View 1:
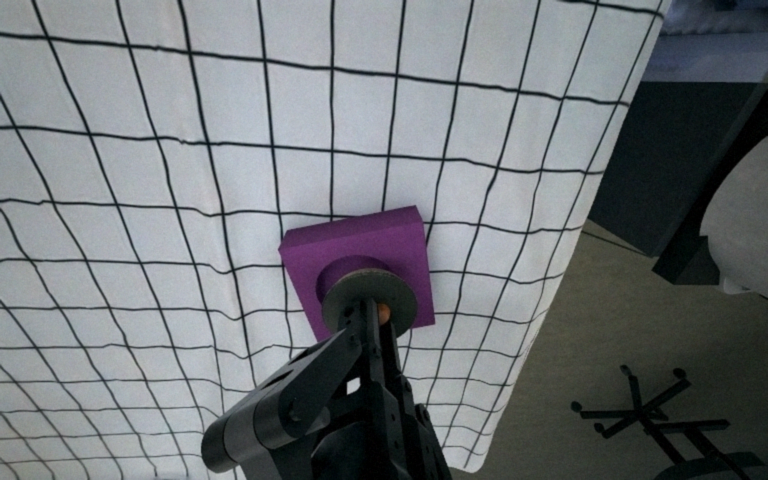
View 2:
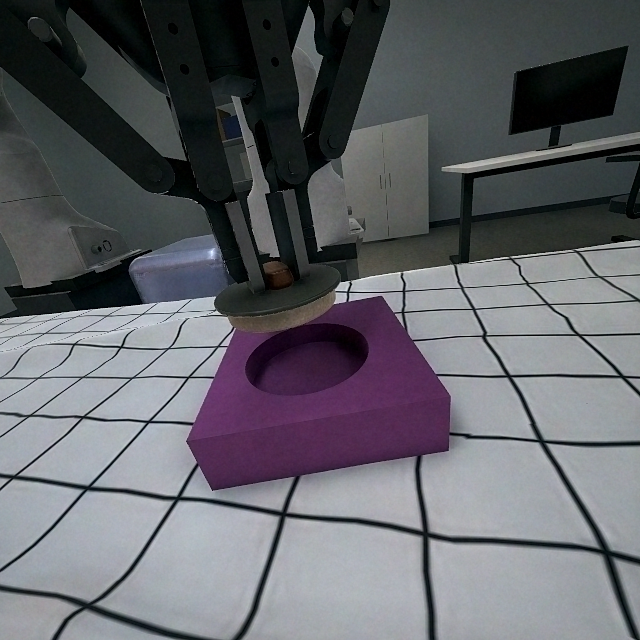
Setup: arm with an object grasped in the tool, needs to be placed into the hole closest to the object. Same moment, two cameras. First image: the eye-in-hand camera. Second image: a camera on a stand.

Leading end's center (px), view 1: [369, 300]
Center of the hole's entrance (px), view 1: [357, 289]
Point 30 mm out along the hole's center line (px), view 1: [357, 319]
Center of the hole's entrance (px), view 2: [306, 352]
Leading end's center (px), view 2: [283, 306]
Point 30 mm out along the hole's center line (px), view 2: [293, 297]
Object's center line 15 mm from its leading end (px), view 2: [275, 278]
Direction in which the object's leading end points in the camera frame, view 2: [0.18, 0.88, 0.43]
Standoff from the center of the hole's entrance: 22 mm
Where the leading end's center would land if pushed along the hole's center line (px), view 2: [292, 345]
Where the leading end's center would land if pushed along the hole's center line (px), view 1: [368, 279]
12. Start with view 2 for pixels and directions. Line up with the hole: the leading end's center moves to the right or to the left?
Right
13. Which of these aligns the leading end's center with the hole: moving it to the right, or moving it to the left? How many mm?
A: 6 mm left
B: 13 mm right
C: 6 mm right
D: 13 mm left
C
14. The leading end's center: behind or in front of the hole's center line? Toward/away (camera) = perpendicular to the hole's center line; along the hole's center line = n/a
Behind
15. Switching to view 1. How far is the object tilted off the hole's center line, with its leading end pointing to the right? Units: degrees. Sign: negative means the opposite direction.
-0.2
